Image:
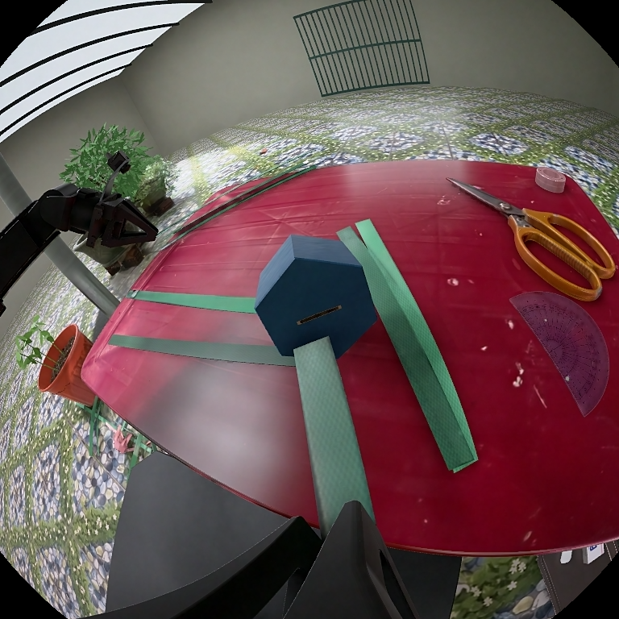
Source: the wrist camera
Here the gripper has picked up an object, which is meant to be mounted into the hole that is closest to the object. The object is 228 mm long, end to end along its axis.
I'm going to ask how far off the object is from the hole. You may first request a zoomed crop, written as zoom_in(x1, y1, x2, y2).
zoom_in(220, 300, 450, 530)
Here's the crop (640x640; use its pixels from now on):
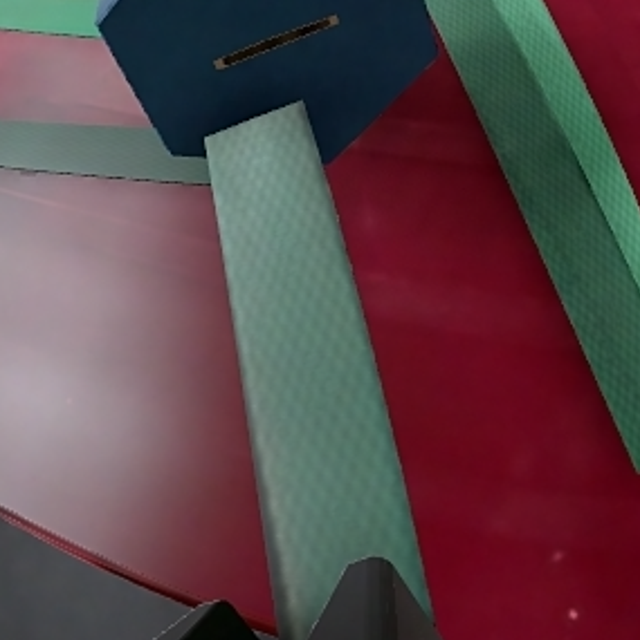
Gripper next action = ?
Swing the object's tail end 12° closer to the camera, pivoting on its leading end. Move the object 6 mm right and 9 mm closer to the camera. Then guide it straight in.
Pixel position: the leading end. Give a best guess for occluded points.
(253, 117)
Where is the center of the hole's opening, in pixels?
(275, 41)
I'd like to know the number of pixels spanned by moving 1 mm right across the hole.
6.7
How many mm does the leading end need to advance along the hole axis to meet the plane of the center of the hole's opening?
6 mm
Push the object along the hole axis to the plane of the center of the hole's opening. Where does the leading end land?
(249, 96)
